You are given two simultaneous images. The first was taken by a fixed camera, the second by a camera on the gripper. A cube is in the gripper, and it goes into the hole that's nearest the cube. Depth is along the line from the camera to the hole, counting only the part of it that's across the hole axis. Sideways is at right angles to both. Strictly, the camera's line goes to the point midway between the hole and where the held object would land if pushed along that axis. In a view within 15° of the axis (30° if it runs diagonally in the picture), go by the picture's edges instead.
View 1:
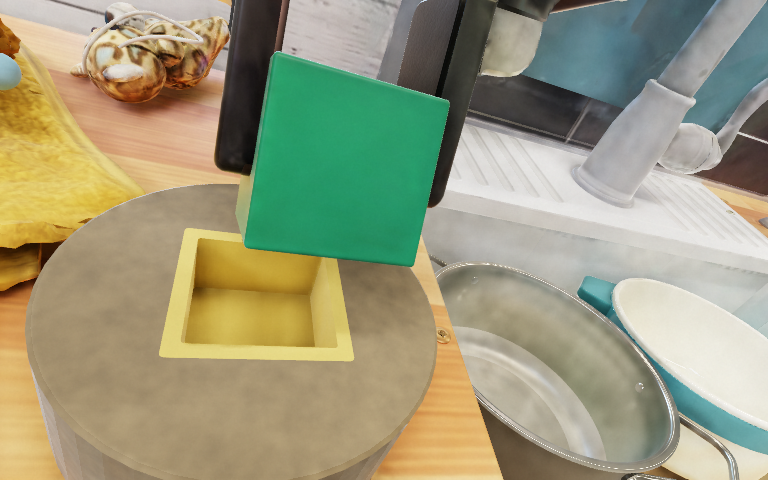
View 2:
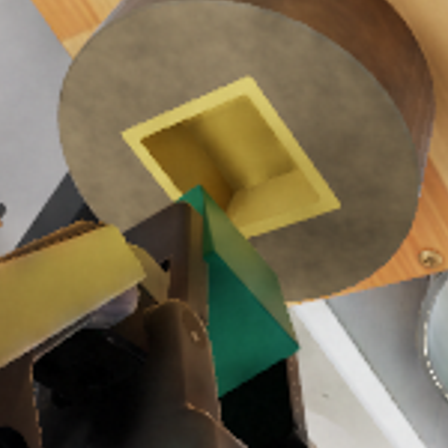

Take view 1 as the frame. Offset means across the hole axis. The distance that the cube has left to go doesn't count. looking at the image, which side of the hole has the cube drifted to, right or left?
right
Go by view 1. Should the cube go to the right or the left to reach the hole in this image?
The left
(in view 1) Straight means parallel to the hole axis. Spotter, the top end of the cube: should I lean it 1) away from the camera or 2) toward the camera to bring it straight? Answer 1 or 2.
2
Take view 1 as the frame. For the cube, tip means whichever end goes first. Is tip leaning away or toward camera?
toward
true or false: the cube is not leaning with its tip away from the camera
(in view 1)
true
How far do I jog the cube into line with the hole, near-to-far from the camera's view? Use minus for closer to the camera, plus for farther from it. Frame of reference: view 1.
+6.5 mm
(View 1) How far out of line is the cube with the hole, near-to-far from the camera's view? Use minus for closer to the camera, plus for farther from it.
-6.5 mm
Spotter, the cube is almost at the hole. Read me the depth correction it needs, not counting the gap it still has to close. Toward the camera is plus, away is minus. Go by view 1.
-6.5 mm
